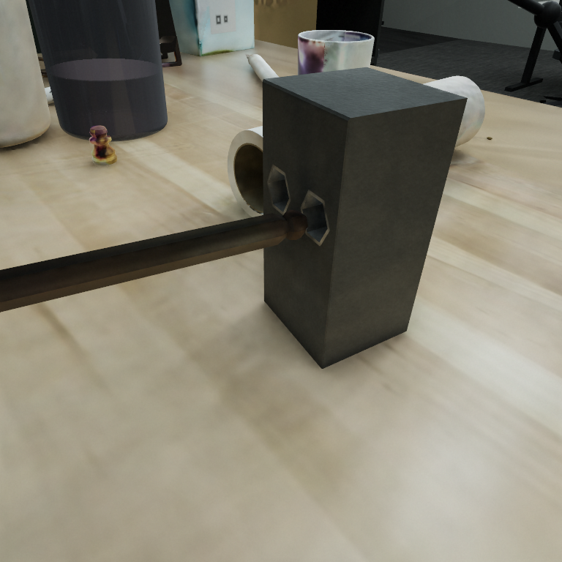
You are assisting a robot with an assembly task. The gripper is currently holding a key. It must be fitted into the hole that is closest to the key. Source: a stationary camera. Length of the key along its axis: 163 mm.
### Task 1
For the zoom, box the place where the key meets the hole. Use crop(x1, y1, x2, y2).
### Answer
crop(210, 150, 350, 290)
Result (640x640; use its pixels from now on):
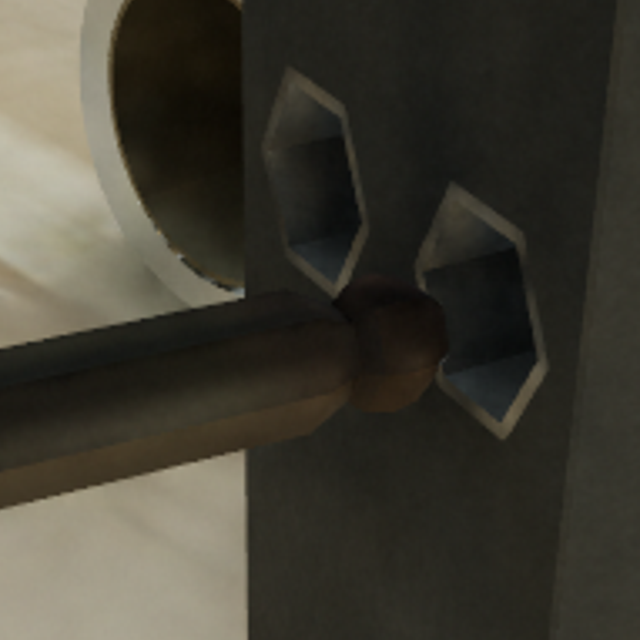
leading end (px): (428, 333)
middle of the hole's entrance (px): (478, 313)
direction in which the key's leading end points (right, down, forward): [0.86, -0.25, 0.46]
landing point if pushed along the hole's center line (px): (452, 326)
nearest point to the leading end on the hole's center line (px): (454, 320)
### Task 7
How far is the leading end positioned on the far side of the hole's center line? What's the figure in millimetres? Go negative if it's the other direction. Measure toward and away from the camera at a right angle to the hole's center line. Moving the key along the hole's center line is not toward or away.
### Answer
4.0
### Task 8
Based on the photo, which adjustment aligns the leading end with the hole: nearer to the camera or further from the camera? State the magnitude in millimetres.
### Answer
nearer, 4.0 mm
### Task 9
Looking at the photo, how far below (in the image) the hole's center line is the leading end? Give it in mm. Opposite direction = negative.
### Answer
0.4
